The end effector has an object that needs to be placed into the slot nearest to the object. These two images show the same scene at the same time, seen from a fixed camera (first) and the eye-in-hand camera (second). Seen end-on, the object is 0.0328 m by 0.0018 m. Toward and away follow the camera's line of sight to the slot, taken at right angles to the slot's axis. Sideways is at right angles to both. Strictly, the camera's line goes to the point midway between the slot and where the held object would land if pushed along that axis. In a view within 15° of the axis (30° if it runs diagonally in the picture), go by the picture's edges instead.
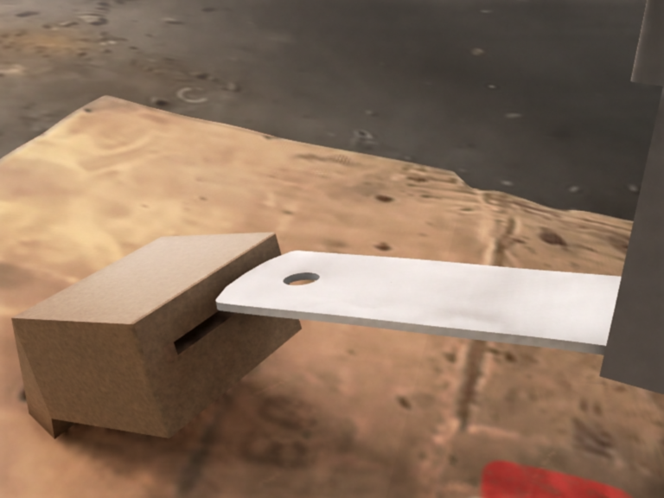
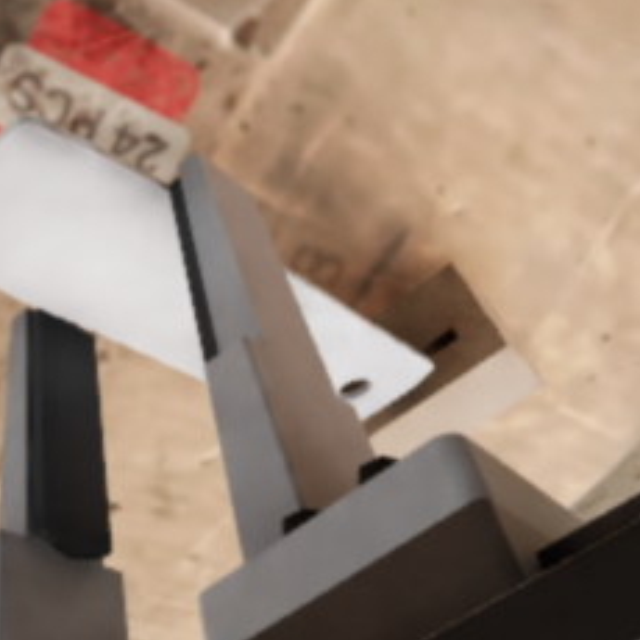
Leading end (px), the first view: [247, 276]
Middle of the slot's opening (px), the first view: [226, 312]
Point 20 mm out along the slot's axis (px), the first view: [295, 315]
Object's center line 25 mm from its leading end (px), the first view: [342, 285]
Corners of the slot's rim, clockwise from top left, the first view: [173, 342], [268, 275], [271, 287], [177, 355]
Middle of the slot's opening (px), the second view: [397, 372]
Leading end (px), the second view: [383, 404]
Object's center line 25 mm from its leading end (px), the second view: [329, 374]
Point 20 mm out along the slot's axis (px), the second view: [366, 351]
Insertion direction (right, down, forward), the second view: [0.49, 0.27, 0.83]
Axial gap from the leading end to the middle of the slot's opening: 3.2 mm
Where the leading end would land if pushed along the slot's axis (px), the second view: [387, 406]
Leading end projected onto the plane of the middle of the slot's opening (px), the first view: [236, 276]
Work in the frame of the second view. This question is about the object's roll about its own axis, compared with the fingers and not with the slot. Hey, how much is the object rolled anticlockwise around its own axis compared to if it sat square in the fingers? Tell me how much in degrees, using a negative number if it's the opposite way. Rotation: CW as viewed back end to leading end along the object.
-2
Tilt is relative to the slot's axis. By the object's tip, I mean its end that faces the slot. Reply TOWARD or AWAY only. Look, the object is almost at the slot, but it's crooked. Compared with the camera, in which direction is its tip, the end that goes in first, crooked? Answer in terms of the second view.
TOWARD
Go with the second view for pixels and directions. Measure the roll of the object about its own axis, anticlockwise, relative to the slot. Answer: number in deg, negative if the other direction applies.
-3
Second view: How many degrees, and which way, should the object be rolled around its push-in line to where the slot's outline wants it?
3° counterclockwise.
